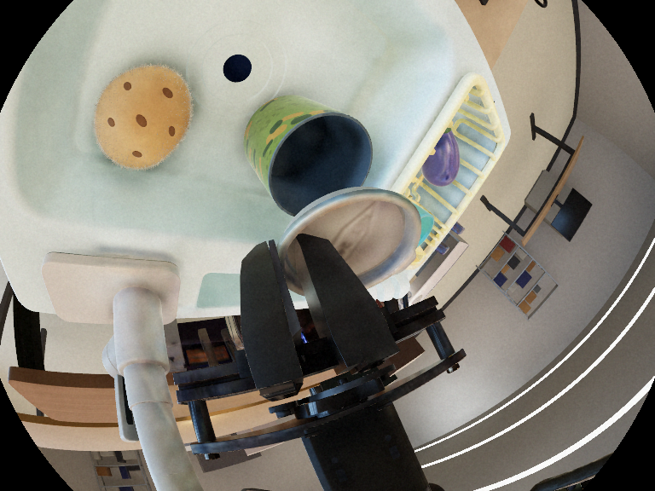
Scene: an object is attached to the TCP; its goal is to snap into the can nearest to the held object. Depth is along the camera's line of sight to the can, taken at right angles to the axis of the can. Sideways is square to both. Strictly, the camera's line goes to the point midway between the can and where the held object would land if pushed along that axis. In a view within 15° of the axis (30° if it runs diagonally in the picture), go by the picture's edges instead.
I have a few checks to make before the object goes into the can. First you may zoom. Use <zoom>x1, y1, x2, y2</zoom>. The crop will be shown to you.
<zoom>210, 60, 480, 330</zoom>
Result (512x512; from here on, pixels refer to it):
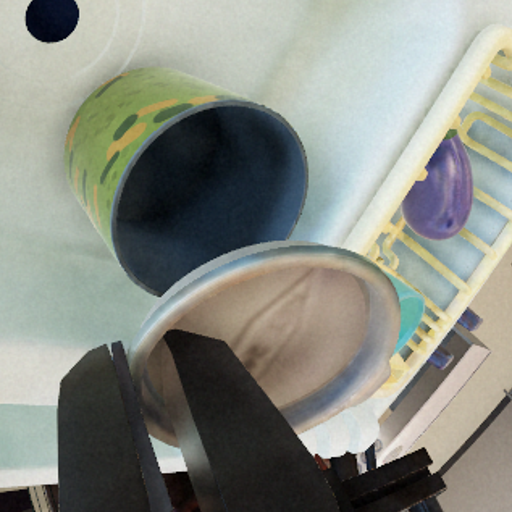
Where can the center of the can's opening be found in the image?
(219, 209)
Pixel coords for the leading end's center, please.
(260, 344)
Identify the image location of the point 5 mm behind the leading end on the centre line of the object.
(267, 360)
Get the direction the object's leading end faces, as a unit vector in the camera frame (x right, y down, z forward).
[-0.27, -0.72, 0.63]
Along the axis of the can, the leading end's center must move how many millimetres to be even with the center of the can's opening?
39.6 mm
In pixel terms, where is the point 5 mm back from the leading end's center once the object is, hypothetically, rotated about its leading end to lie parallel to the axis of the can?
(272, 358)
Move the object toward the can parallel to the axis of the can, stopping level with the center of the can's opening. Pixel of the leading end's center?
(186, 258)
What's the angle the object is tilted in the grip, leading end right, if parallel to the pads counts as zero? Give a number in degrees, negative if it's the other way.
5.1
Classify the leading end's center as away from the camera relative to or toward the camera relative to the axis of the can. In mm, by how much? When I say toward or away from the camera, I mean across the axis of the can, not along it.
away, 4.4 mm
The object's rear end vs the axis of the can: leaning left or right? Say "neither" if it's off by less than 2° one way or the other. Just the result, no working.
left
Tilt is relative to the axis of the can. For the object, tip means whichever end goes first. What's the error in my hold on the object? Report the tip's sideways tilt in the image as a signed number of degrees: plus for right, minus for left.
12.3°
